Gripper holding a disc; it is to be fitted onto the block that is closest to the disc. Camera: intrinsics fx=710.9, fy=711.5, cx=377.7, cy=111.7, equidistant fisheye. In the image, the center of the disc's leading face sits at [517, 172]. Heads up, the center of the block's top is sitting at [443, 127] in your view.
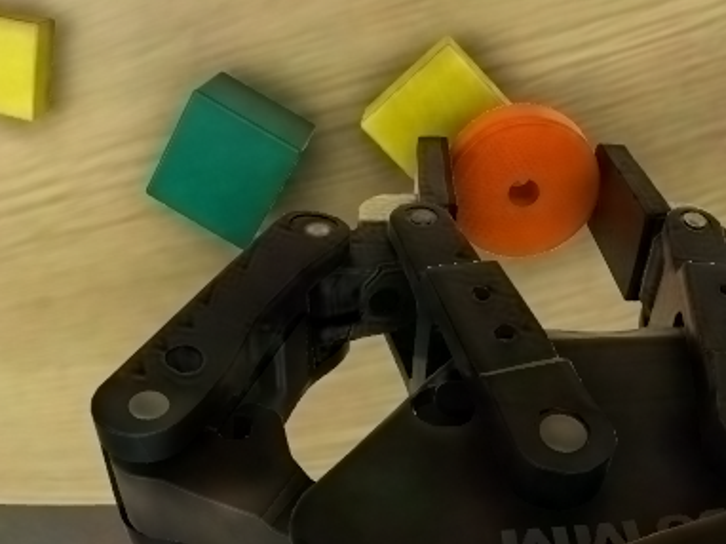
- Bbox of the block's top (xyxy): [357, 42, 529, 208]
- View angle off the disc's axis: 28.4°
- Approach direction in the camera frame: [0.07, -0.25, 0.96]
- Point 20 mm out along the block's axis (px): [445, 151]
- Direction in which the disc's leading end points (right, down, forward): [0.01, -0.37, 0.93]
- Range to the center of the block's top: 18.2 cm
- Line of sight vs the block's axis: 15.9°
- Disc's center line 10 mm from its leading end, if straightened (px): [522, 187]
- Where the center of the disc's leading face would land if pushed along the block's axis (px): [512, 157]
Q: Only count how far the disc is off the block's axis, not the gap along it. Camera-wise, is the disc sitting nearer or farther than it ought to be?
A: farther
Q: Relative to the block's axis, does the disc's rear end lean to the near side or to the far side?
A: Far side
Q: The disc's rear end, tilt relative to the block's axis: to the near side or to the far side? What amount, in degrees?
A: 7.5° to the far side
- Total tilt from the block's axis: 7.7°
